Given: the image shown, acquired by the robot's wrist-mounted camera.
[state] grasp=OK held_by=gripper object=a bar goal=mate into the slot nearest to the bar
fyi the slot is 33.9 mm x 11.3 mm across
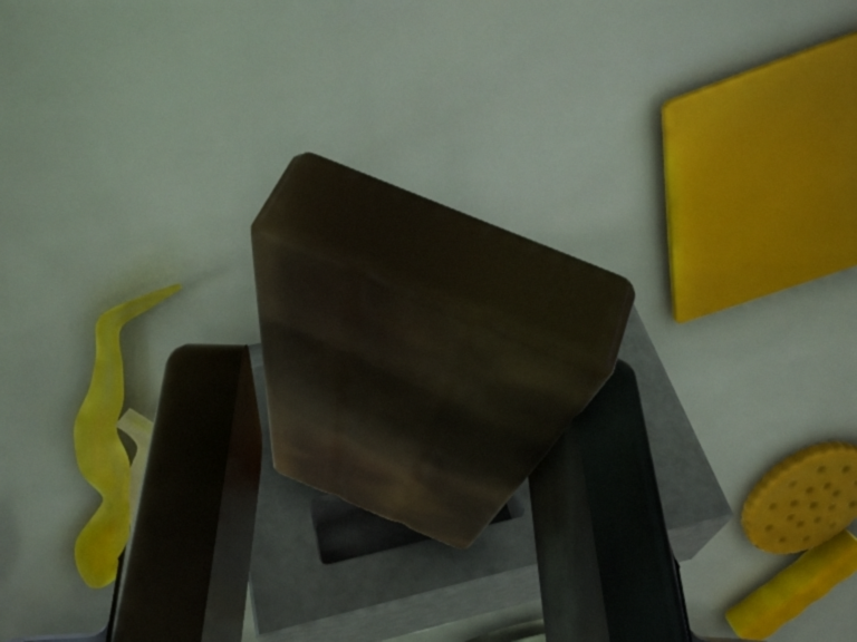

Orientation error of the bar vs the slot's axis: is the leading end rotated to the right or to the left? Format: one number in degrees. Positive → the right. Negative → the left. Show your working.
Leading end at (380, 483)
50 mm back along its center line: (420, 344)
If it were straight, that would be at (369, 303)
The difference has a component of 51.2 px to the right
At about 9.65 px/mm, that's 51.2 / 9.65 = 5.3 mm
Its back end leans asin(5.3 / 50) = 6° that way, so its leading end points to the left
=> -6
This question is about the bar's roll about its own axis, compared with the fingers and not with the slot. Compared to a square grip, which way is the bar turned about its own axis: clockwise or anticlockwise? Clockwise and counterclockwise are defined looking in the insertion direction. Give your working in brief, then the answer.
Across its leading end, its midline runs from (285, 443) to (476, 524)
Square in the fingers, that would run from (274, 479) to (482, 486)
So it's rolled about 21° clockwise
=> clockwise
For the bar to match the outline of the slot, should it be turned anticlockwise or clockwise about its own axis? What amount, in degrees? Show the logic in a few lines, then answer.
Across its leading end, its midline runs from (285, 443) to (476, 524)
Matched to the slot, that would run from (276, 504) to (478, 463)
So it's rolled about 35° clockwise
=> anticlockwise, 35 deg
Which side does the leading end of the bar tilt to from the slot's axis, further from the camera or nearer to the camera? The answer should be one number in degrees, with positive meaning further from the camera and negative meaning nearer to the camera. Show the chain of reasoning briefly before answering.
Leading end at (380, 483)
50 mm back along its center line: (420, 344)
If it were straight, that would be at (369, 303)
The difference has a component of 38.2 px nearer to the camera
At about 8.1 px/mm, that's 38.2 / 8.1 = 4.7 mm
Its back end leans asin(4.7 / 50) = 5° that way, so its leading end points further from the camera
=> 5
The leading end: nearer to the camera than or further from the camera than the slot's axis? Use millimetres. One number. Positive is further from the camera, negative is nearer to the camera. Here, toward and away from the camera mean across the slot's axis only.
1.4
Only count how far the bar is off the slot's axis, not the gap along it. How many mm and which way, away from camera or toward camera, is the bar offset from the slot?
1.4 mm away from the camera.
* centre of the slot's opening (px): (417, 507)
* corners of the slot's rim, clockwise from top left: (308, 499), (506, 453), (527, 515), (320, 566)
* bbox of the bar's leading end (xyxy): [271, 416, 487, 554]
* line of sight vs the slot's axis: 20 deg
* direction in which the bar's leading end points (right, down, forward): [-0.13, 0.46, 0.88]
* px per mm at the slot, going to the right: 6.1
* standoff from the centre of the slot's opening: 7.1 mm
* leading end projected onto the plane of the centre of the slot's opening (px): (381, 499)
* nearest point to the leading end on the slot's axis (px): (418, 491)
